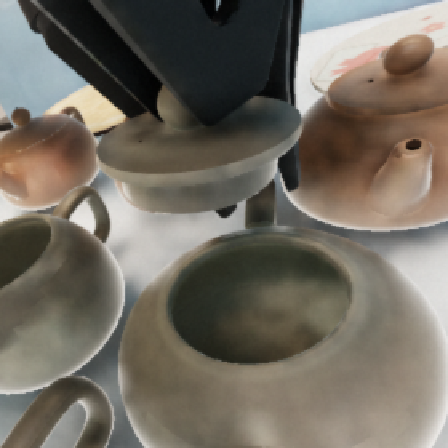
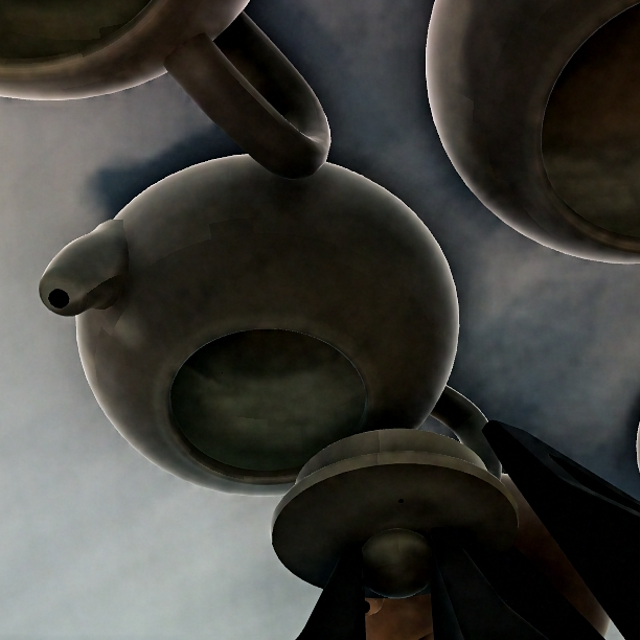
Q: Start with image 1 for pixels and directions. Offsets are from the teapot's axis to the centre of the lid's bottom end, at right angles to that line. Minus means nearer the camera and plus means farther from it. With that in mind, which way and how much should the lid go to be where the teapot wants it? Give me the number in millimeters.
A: -22.1 mm

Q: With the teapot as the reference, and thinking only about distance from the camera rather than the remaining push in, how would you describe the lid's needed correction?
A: Closer to the camera

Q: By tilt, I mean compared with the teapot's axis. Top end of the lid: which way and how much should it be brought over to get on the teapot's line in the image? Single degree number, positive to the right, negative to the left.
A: -7°

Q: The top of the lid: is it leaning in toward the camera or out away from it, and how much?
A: Out away from the camera, 3 degrees

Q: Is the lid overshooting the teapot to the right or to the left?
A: left
